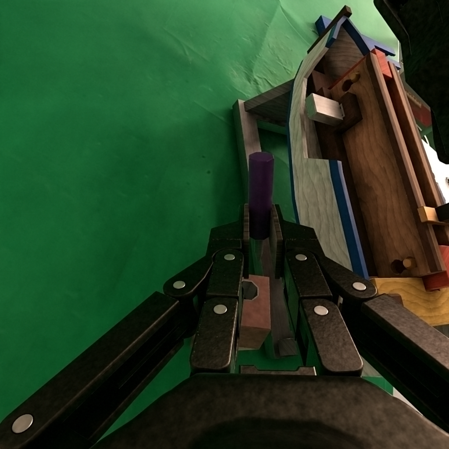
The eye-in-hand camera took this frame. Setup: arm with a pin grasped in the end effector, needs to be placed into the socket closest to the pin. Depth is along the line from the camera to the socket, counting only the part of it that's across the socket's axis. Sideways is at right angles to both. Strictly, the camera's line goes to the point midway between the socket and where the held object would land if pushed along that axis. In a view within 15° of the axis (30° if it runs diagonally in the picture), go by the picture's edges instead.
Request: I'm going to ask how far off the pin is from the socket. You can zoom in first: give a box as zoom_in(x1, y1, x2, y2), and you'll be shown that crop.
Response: zoom_in(200, 180, 330, 310)
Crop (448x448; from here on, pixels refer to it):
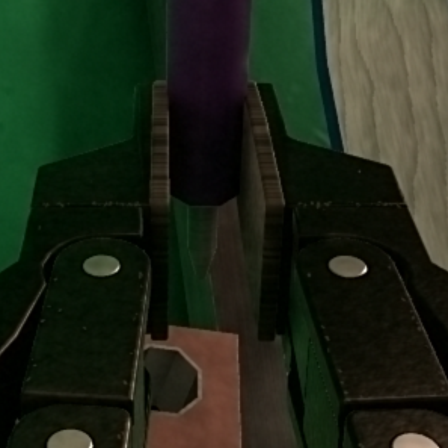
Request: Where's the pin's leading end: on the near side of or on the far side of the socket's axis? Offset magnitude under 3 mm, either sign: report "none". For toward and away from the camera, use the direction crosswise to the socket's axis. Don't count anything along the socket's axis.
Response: none
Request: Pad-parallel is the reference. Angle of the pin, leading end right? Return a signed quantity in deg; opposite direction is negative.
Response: 0
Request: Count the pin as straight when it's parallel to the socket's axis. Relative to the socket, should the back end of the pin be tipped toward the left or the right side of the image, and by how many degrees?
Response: Toward the right side, 15 degrees
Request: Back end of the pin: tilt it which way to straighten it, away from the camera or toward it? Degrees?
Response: Toward the camera, 12°
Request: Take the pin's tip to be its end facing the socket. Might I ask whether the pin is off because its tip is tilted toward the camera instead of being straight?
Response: Yes
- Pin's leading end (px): (201, 276)
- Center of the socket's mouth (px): (163, 379)
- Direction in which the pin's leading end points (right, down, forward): [0.03, 0.83, 0.55]
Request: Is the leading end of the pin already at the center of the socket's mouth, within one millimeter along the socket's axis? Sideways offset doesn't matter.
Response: No
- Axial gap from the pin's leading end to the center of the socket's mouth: 31.5 mm
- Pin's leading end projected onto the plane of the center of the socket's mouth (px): (161, 377)
